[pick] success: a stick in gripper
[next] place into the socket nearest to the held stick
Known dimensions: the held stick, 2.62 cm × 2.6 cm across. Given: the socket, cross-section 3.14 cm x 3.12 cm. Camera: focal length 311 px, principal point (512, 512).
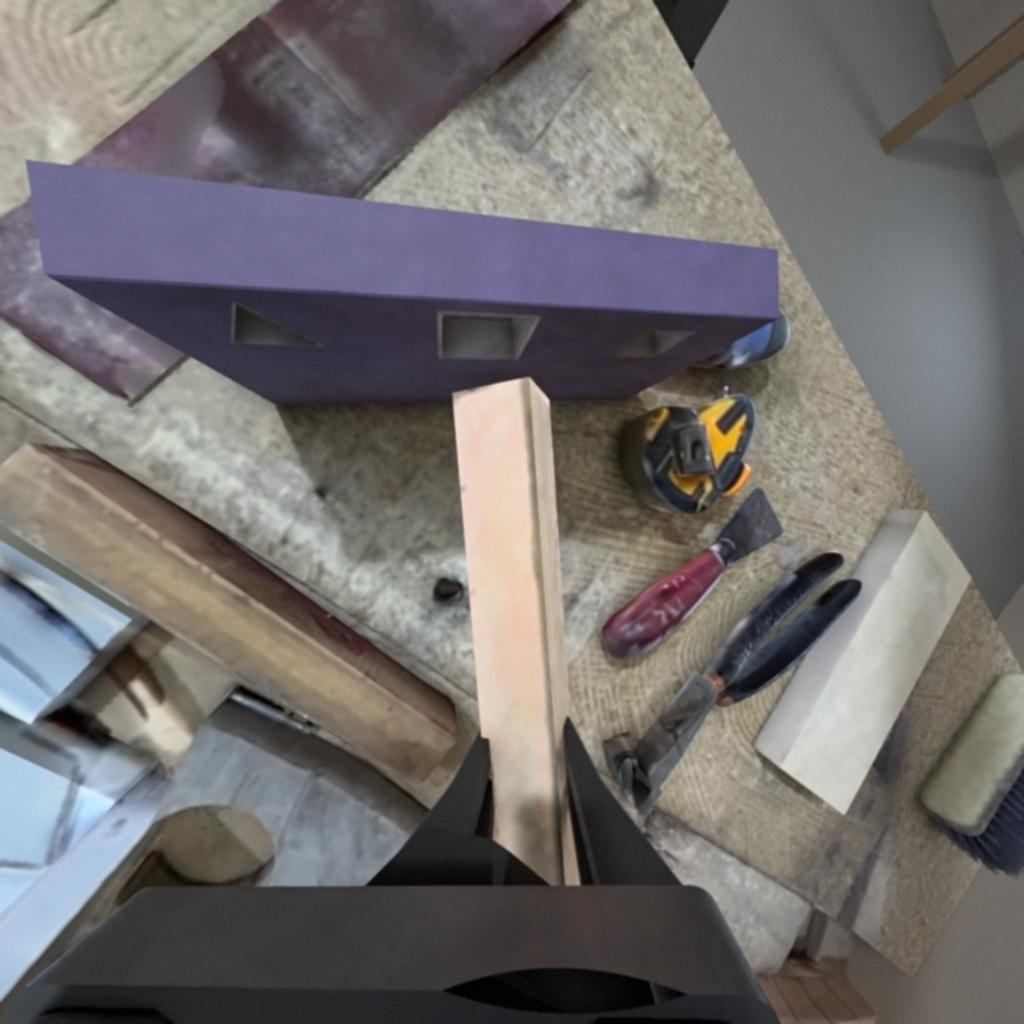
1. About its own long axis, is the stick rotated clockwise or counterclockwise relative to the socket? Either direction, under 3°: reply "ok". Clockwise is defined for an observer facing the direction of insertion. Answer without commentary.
counterclockwise
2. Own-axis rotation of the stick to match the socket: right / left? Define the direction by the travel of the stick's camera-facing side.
right
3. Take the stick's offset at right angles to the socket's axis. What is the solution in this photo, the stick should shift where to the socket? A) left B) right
A
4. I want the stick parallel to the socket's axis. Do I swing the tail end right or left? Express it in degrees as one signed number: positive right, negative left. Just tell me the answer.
0
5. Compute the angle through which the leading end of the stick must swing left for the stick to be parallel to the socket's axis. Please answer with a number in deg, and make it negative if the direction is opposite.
0
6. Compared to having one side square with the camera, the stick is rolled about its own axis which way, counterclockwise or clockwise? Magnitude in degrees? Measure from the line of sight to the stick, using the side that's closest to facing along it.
counterclockwise, 20°
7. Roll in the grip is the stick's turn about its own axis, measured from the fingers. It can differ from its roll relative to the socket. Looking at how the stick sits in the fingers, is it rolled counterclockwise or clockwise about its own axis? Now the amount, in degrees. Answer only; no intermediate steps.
counterclockwise, 17°
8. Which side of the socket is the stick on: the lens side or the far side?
the lens side
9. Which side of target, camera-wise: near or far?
Near.
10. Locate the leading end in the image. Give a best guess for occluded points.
(504, 396)
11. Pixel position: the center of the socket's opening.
(484, 339)
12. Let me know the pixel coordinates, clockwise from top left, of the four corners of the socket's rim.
(442, 313), (536, 318), (514, 358), (441, 357)
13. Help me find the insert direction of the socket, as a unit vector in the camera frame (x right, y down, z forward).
[-0.08, -1.00, -0.06]
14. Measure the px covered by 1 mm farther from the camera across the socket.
1.3
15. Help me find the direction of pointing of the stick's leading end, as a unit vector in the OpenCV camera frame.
[-0.08, -1.00, -0.06]
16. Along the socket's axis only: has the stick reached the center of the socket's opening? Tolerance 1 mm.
no
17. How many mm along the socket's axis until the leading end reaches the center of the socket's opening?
24.5 mm
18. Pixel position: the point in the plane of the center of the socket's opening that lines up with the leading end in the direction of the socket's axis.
(498, 324)
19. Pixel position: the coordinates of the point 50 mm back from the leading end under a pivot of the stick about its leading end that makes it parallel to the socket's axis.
(515, 538)
